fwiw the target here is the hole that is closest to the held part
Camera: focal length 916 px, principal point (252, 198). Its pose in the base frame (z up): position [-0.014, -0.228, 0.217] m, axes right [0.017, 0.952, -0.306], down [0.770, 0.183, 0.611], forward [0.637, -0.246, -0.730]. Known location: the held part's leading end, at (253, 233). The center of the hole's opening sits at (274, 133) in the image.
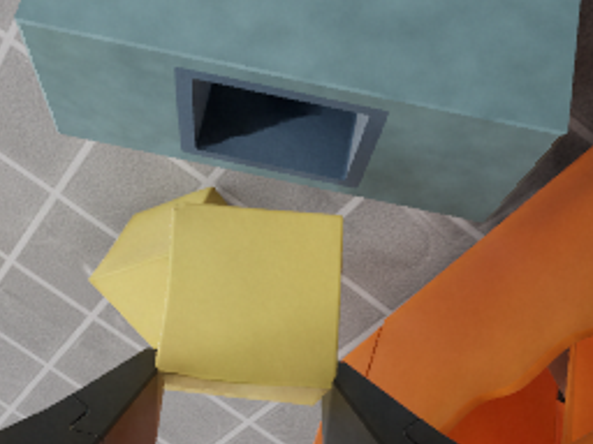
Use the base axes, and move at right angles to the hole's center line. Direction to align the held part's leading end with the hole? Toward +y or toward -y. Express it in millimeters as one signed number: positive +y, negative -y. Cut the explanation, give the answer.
+2.1

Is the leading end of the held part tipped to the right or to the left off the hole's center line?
Left

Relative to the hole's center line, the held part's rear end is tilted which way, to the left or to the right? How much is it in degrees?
Right, 8.4°

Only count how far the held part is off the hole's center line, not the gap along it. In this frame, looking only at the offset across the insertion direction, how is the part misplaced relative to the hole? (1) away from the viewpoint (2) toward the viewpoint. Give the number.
1

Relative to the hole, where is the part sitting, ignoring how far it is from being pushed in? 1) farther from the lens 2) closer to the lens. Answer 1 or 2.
1

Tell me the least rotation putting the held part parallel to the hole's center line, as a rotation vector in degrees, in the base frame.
[7, -2, -4]

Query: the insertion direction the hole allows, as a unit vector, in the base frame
[-0.48, -0.06, -0.87]

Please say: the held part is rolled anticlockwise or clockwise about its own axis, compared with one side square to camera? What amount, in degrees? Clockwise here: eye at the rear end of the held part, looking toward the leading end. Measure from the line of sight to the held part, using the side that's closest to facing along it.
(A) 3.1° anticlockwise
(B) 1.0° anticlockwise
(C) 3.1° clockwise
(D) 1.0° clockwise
C

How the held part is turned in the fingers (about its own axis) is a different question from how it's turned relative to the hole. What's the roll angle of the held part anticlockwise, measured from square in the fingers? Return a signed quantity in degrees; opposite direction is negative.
-1.8
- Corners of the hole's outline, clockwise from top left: (191, 77), (370, 115), (344, 180), (194, 149)
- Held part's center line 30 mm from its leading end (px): (244, 370)
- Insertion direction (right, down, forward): [0.20, -0.92, 0.34]
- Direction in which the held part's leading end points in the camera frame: [0.06, -0.94, 0.35]
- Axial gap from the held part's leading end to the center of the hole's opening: 20.2 mm
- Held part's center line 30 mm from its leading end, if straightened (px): (223, 367)
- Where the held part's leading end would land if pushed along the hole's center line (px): (271, 150)
